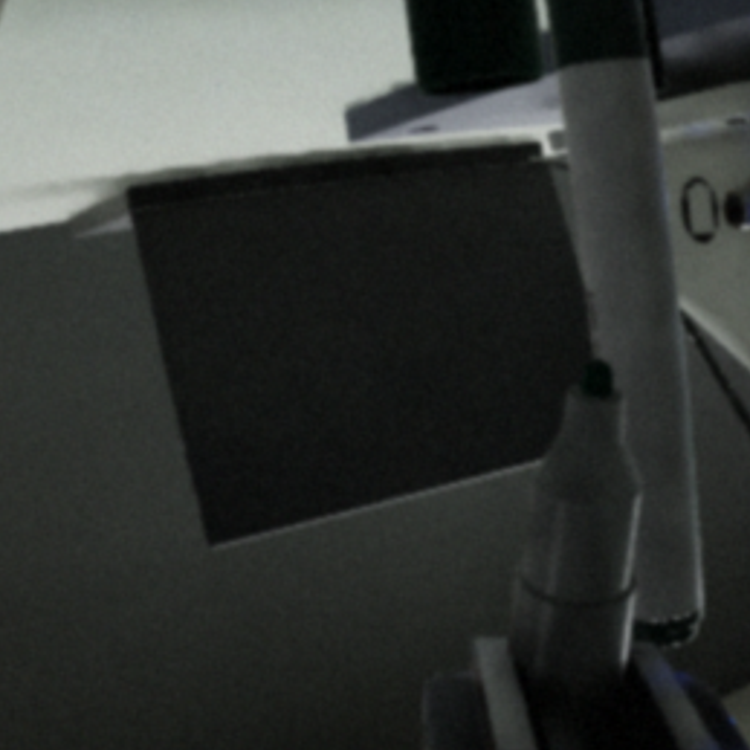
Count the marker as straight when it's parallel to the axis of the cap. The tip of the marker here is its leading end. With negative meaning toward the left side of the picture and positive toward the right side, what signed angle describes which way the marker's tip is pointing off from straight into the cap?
+11°

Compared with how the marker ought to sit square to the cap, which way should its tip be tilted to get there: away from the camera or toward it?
Away from the camera

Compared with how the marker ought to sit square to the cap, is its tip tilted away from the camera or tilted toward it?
Toward it

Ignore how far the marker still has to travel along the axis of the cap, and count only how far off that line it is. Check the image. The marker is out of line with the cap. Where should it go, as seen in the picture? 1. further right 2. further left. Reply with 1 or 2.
2

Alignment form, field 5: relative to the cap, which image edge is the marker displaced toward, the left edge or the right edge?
Right edge

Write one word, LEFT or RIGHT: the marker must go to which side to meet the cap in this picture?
LEFT
